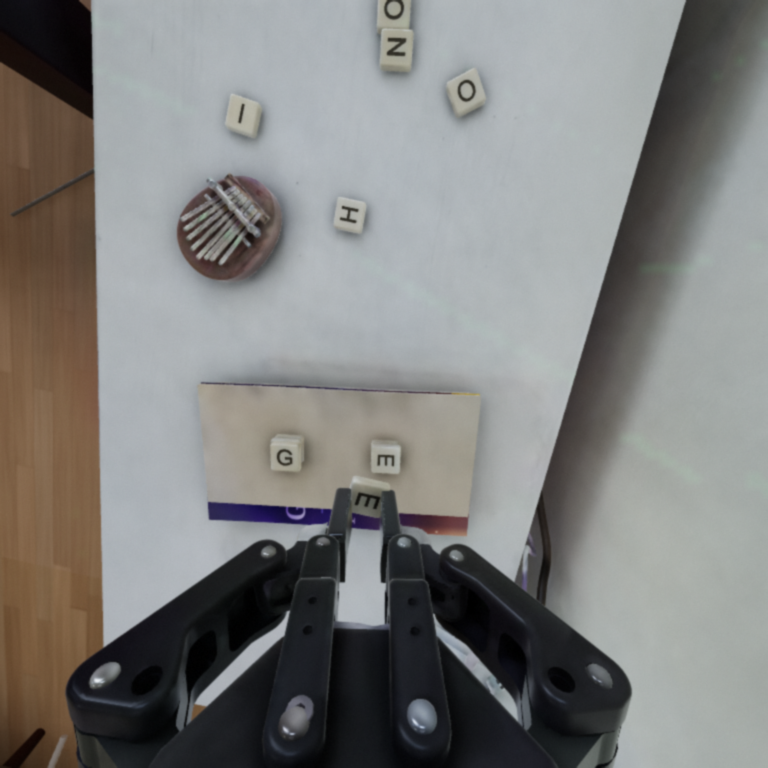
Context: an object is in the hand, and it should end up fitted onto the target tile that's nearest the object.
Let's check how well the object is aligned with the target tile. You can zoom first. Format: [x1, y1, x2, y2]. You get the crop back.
[300, 400, 450, 550]
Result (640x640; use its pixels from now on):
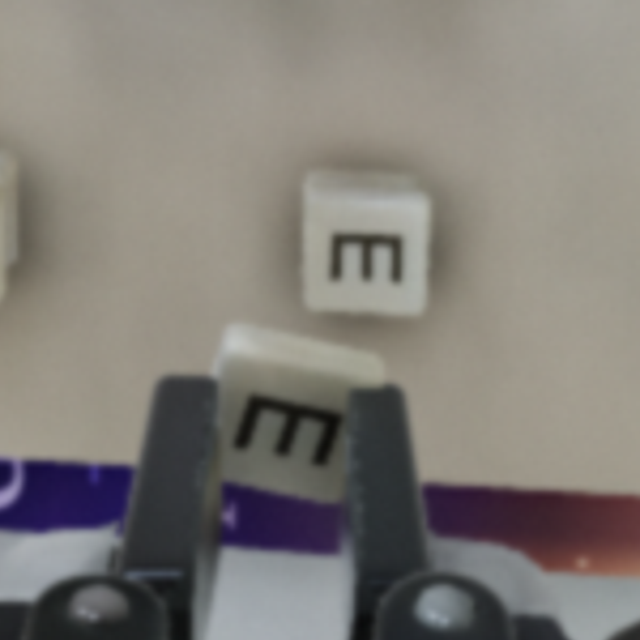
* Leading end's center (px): [285, 401]
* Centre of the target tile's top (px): [365, 258]
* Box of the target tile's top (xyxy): [302, 196, 430, 318]
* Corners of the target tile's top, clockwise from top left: [305, 196], [430, 203], [425, 318], [302, 312]
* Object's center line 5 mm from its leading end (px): [284, 430]
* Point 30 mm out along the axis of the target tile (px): [355, 353]
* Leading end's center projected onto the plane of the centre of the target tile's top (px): [320, 217]
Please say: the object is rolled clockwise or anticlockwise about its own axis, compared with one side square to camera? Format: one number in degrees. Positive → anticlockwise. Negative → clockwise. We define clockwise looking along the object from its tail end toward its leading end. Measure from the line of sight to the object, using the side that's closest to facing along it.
-14
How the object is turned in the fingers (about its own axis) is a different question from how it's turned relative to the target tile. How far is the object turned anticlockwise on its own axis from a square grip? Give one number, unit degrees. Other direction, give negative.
-13
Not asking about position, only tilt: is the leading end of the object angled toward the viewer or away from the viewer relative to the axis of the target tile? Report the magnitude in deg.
9° toward
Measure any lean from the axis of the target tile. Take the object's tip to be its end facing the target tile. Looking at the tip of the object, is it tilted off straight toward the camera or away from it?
Toward
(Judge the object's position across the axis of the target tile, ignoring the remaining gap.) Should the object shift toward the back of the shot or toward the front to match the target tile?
Toward the back
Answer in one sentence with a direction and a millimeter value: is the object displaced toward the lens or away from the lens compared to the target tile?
It is displaced 5.6 mm toward the lens.
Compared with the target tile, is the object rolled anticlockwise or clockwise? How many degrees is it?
15° clockwise
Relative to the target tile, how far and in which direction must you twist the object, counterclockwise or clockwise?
Twist it 15° counterclockwise.
